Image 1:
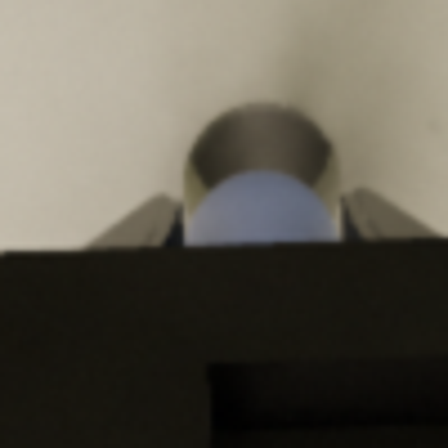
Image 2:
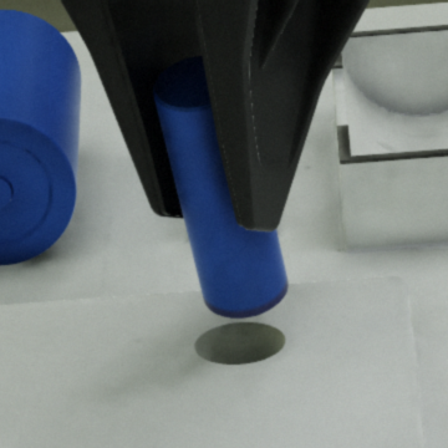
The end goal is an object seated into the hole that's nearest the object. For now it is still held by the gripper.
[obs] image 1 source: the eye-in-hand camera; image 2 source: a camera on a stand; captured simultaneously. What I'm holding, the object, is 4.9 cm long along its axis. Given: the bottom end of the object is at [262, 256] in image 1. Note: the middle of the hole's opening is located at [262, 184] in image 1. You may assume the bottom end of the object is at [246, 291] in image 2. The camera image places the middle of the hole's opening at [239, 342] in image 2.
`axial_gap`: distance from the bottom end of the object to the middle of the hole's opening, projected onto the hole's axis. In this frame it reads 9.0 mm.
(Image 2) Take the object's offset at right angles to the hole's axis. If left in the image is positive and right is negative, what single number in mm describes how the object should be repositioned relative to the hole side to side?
+2.0 mm

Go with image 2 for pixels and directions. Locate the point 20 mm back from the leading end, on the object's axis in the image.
[227, 208]

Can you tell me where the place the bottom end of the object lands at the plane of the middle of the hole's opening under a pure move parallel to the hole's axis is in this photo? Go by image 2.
[249, 334]

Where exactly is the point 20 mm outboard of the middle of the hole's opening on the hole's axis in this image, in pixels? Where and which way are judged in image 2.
[231, 246]

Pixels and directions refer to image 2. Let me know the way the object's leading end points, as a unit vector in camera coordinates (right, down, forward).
[0.19, 0.74, 0.64]

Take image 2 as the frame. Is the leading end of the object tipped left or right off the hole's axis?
Right

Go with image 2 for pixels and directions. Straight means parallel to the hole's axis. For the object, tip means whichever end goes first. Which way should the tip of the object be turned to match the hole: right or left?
Left

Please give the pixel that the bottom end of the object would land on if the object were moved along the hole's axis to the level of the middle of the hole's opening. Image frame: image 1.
[260, 218]

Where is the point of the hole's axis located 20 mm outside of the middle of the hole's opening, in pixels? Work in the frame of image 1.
[267, 269]

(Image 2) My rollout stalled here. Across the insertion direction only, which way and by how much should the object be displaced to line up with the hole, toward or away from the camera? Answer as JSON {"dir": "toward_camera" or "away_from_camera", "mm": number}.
{"dir": "toward_camera", "mm": 3.0}

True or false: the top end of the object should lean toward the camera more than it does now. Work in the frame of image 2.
False

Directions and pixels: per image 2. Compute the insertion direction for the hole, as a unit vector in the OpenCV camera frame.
[0.09, 0.88, 0.46]

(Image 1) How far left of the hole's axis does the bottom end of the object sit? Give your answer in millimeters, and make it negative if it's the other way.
0.4
